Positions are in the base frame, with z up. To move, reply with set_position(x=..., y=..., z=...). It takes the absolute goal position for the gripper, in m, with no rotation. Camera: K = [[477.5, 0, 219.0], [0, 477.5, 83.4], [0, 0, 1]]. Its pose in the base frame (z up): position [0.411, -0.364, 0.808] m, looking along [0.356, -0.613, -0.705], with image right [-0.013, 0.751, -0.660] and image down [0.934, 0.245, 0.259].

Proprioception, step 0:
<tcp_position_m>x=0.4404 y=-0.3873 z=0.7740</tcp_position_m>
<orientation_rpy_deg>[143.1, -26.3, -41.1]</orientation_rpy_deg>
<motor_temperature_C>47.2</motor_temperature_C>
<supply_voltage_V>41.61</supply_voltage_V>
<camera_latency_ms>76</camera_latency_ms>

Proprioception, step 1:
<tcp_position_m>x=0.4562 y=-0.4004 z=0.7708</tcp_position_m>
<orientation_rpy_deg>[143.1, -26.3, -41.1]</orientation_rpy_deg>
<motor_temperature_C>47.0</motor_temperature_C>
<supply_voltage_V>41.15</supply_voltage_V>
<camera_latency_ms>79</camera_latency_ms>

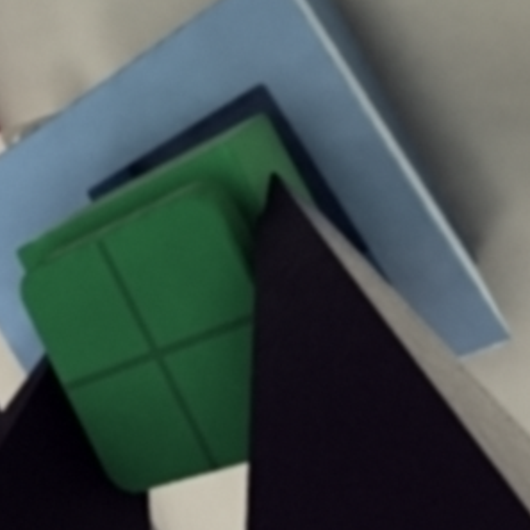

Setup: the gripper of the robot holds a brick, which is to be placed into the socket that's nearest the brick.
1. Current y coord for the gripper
-0.4004
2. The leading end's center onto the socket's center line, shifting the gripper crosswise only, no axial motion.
set_position(x=0.4545, y=-0.4004, z=0.7704)
